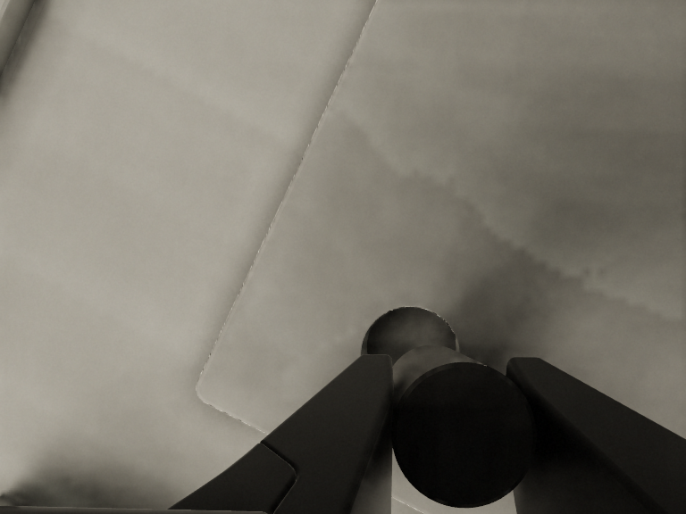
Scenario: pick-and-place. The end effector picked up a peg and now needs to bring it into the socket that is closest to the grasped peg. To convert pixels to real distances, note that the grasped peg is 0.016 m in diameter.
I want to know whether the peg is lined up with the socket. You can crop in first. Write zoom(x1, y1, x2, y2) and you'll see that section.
zoom(250, 204, 560, 514)
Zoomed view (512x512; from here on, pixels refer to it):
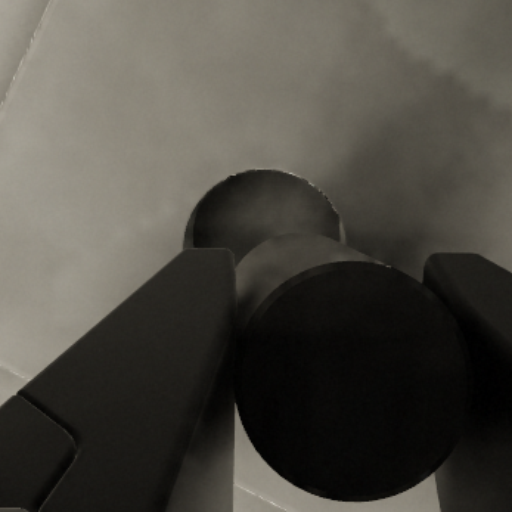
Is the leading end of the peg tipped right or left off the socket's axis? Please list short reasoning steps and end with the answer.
Leading end at [301, 310]
30 mm back along its center line: [327, 346]
If it were straight, that would be at [305, 369]
The difference has a component of 21.9 px right
At about 12.44 px/mm, that's 21.9 / 12.44 = 1.8 mm
Its tail end leans asin(1.8 / 30) = 3° that way, so its leading end points left
So: Left
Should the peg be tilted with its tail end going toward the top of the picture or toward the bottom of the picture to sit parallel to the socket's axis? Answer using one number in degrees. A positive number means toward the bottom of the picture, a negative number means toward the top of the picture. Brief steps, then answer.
Leading end at [301, 310]
30 mm back along its center line: [327, 346]
If it were straight, that would be at [305, 369]
The difference has a component of 23.9 px toward the top of the picture
At about 12.36 px/mm, that's 23.9 / 12.36 = 1.9 mm
Its tail end leans asin(1.9 / 30) = 4° that way, so its leading end points toward the bottom of the picture
So: 4
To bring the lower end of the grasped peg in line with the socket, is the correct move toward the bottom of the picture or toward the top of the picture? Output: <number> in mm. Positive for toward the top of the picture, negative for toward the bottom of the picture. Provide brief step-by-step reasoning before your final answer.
Leading end at [301, 310], socket at [264, 250]
Gap along the axis ≈ 1.1 mm
Pushed straight in, it lands at [300, 308]
Its miss has a component of 57.8 px toward the bottom of the picture
Scale that way ≈ 9.6 px/mm
Offset = 57.8 / 9.6 = 6.0 mm
So: 6.0
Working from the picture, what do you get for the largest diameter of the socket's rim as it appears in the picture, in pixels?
162 px
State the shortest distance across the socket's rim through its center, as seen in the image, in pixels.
159 px
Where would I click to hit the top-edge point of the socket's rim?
[264, 168]
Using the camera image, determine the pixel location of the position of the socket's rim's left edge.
[183, 249]
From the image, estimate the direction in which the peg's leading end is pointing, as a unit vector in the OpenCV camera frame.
[0.04, 0.07, 1.00]
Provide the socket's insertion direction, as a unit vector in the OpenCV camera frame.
[0.10, 0.00, 1.00]
